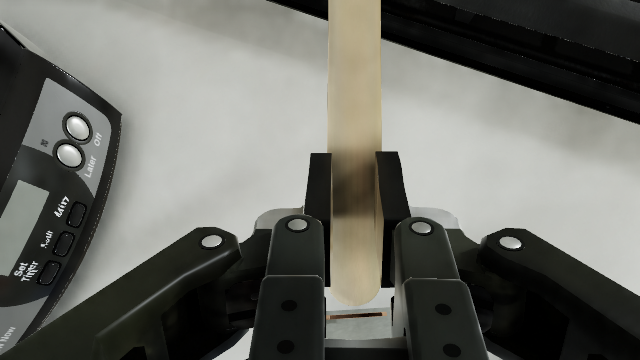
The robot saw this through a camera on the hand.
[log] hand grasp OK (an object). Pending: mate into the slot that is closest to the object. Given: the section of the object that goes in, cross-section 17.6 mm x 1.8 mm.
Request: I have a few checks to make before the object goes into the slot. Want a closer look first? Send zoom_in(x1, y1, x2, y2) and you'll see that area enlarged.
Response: zoom_in(230, 90, 500, 360)
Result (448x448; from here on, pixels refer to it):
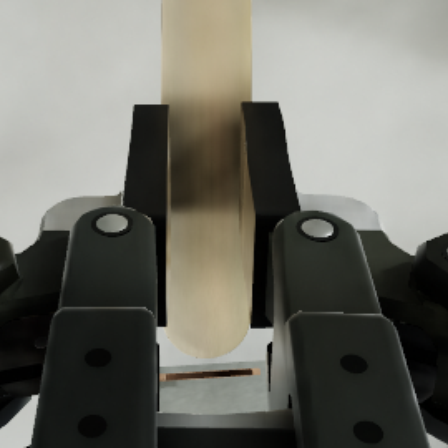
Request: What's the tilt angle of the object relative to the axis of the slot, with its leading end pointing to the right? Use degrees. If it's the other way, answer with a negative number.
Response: -4
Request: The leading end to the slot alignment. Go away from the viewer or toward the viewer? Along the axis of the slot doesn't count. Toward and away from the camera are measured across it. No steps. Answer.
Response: Away
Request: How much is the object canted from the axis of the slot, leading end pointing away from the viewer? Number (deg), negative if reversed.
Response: 1
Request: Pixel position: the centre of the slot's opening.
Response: (208, 374)
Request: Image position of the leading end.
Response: (206, 357)
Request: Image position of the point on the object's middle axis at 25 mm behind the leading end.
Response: (206, 241)
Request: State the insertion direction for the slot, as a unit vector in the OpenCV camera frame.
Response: [0.09, 0.97, 0.23]
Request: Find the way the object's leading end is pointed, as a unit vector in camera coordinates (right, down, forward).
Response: [0.01, 0.97, 0.26]
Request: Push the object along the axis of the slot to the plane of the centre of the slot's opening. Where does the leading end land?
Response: (208, 387)
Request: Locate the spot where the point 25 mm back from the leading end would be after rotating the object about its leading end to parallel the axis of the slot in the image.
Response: (197, 240)
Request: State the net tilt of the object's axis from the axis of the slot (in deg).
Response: 4
